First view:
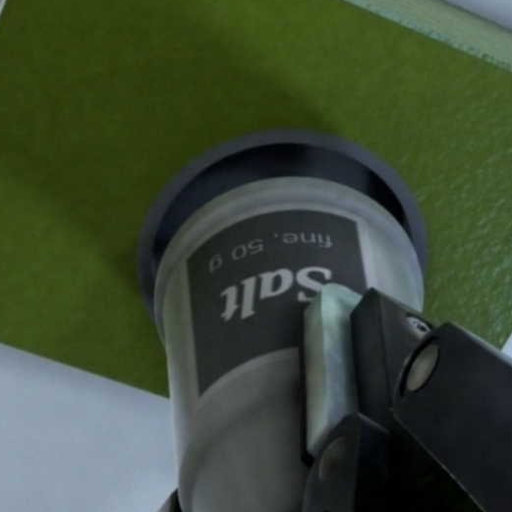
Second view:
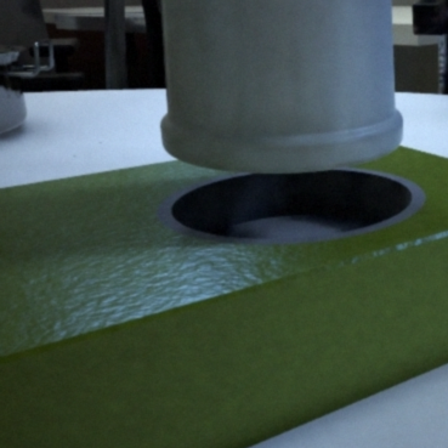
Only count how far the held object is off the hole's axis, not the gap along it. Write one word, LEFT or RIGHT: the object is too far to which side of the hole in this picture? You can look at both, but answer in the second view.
LEFT
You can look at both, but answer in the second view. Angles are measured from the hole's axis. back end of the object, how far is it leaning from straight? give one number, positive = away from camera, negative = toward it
-2.2°
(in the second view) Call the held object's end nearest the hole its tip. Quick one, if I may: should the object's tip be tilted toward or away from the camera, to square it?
Toward
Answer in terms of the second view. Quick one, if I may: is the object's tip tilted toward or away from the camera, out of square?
Away
